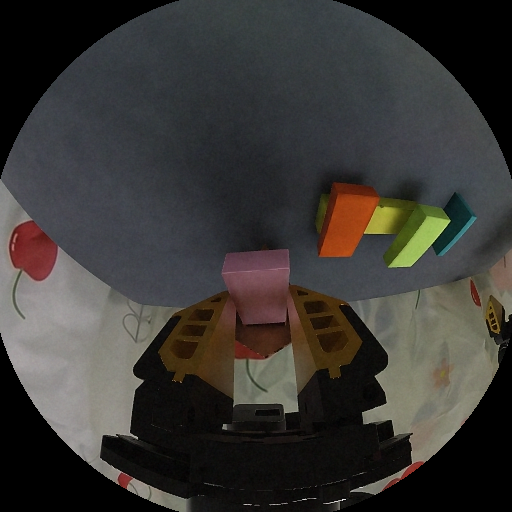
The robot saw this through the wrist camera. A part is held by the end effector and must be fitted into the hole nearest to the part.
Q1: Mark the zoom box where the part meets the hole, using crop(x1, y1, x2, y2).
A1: crop(200, 250, 300, 350)
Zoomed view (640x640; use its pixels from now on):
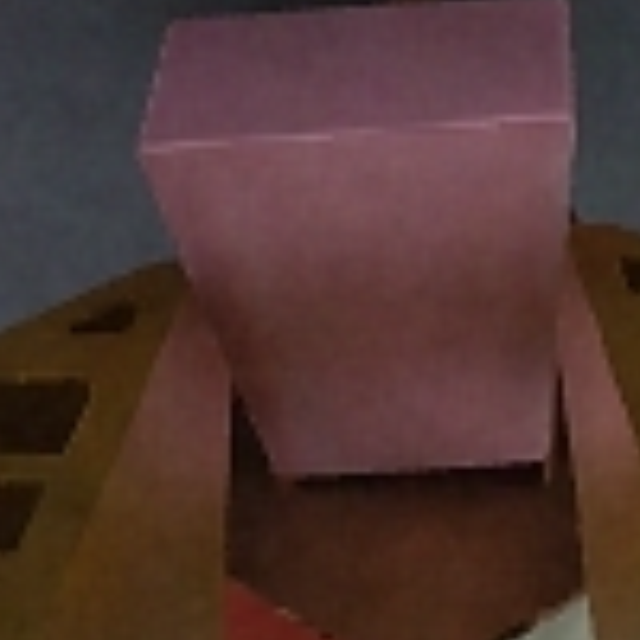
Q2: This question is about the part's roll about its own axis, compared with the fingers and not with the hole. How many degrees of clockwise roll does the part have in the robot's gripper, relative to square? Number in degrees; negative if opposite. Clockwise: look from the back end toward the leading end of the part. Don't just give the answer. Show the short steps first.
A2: Across its leading end, its midline runs from x=278, y=431 to x=548, y=417
Square in the fingers, that would run from x=278, y=432 to x=548, y=416
So it's rolled about 0°
Answer: 0
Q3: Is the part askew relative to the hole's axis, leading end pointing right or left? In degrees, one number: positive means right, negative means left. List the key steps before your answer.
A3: Leading end at x=413, y=426
50 mm back along its center line: x=375, y=167
If it were straight, that would be at x=386, y=265
The difference has a component of 11.0 px left
At about 12.95 px/mm, that's 11.0 / 12.95 = 0.8 mm
Its back end leans asin(0.8 / 50) = 1° that way, so its leading end points right
Answer: 1
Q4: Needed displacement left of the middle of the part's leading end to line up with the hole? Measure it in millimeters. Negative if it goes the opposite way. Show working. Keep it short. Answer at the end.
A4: Leading end at x=413, y=426, hole at x=416, y=431
Gap along the axis ≈ 1.7 mm
Pushed straight in, it lands at x=413, y=429
Its miss has a component of 2.3 px left
Scale that way ≈ 8.68 px/mm
Offset = 2.3 / 8.68 = 0.3 mm
Answer: -0.3
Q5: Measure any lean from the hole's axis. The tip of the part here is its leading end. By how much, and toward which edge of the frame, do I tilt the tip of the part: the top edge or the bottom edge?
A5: 10° toward the top edge
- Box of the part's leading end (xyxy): [277, 369, 553, 480]
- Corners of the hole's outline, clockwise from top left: x=278, y=373, x=554, y=370, x=558, y=487, x=272, y=489
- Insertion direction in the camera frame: [0.08, 0.54, 0.84]
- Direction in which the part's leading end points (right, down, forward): [0.10, 0.68, 0.73]
